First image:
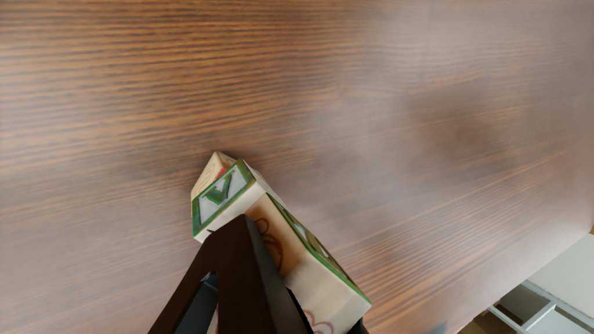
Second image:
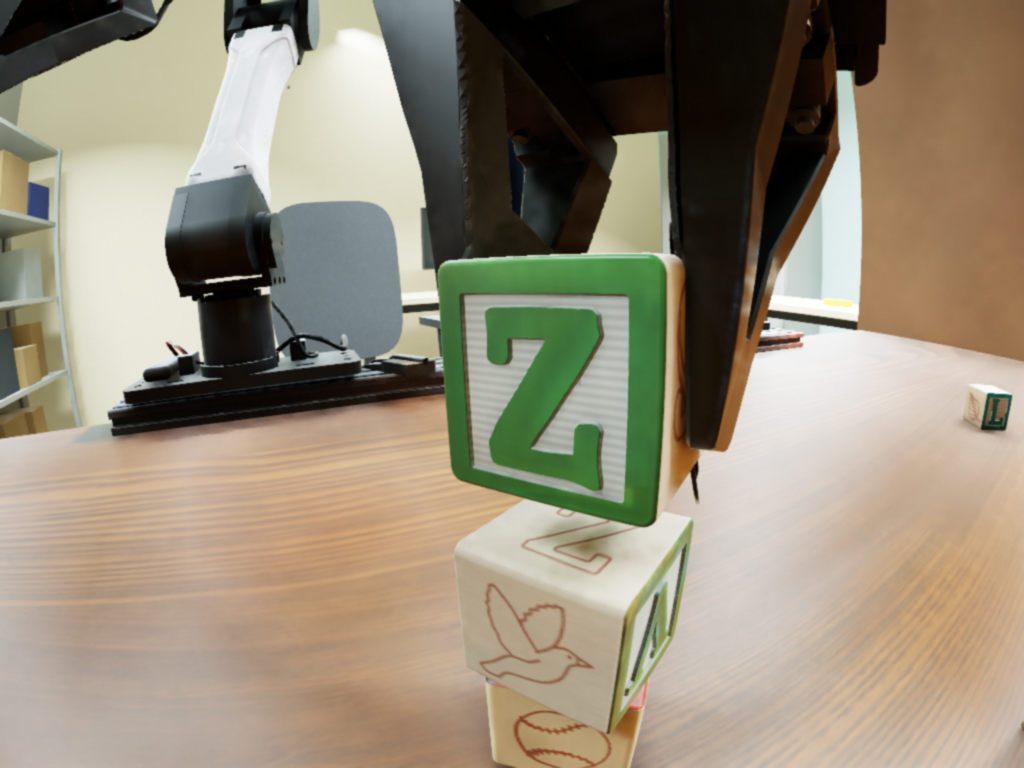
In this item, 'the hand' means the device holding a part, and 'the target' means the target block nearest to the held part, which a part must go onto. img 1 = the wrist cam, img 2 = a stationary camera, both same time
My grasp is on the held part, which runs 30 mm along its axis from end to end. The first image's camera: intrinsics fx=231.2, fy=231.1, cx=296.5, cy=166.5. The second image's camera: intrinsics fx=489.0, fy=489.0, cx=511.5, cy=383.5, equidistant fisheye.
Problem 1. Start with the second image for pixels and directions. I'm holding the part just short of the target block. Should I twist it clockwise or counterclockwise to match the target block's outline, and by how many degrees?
Clockwise, 2 degrees.
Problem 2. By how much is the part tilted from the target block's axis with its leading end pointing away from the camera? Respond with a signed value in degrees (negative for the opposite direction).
1
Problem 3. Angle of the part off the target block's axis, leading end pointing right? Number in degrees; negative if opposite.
1
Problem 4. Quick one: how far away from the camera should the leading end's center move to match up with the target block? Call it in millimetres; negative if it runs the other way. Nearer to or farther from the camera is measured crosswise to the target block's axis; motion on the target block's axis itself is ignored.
2.1
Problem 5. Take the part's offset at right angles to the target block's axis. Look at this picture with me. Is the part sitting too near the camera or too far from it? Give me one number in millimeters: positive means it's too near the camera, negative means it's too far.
+2.1 mm
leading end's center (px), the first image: [261, 248]
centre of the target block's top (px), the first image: [252, 232]
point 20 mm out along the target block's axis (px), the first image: [268, 268]
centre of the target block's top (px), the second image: [581, 531]
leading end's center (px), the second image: [592, 463]
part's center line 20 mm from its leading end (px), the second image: [592, 331]
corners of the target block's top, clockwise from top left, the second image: [450, 543], [549, 480], [696, 515], [628, 610]
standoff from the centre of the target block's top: 13.2 mm
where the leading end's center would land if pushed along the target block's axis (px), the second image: [589, 538]
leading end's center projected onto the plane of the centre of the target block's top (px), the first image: [251, 227]
